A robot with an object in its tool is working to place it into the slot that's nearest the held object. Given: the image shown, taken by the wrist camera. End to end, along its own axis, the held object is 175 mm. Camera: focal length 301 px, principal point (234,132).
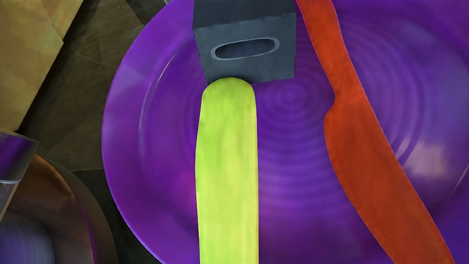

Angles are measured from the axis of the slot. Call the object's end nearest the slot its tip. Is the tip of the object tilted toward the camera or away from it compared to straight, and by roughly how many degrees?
Toward the camera, 4°
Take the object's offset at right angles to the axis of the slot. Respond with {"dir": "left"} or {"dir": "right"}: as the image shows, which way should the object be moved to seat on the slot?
{"dir": "right"}
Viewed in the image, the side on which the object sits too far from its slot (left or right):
Left
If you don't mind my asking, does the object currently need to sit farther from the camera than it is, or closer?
closer
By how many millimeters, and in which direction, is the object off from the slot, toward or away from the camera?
11.8 mm away from the camera
